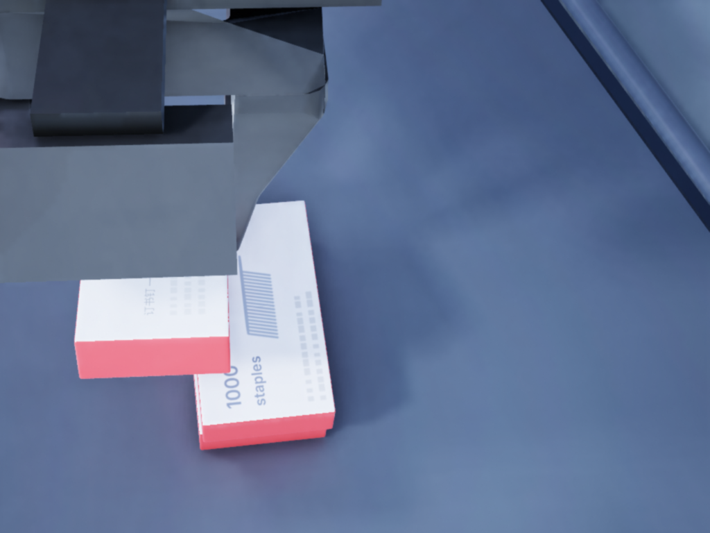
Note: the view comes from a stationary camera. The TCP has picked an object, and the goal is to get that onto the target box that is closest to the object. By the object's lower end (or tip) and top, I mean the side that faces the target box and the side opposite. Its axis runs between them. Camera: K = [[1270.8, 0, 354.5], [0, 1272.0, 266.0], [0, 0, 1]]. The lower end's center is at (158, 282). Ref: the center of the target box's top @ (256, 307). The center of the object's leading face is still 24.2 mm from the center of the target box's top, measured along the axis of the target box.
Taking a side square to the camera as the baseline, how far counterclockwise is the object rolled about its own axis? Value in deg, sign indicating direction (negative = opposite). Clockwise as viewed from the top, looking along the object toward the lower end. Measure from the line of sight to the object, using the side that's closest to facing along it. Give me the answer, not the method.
-4.3
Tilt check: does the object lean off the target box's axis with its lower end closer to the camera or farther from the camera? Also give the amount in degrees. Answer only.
Closer, 20.8°
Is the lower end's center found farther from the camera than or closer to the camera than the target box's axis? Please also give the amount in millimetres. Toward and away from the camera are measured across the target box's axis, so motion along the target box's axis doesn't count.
Closer, 3.5 mm
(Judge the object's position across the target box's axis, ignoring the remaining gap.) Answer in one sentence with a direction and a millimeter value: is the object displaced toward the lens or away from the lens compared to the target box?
It is displaced 3.5 mm toward the lens.
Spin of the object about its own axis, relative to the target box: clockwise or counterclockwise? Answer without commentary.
Clockwise
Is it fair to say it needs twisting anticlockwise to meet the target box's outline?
Yes
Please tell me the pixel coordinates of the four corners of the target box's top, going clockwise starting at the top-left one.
(180, 208), (305, 197), (337, 413), (201, 427)
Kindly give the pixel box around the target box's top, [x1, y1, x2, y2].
[180, 197, 337, 427]
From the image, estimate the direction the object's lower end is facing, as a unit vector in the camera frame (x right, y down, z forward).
[-0.04, 0.75, 0.66]
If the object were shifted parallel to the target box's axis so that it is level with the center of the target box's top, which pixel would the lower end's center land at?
(163, 322)
